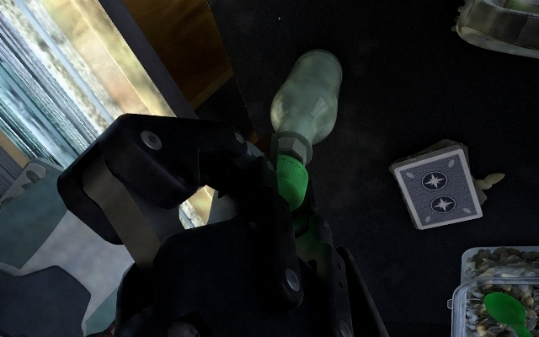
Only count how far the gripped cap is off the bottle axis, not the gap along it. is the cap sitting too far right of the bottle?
yes
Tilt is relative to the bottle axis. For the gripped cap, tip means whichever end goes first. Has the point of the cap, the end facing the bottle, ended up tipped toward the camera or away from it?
Toward the camera
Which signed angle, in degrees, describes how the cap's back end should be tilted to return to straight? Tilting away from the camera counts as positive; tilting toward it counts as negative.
-5°
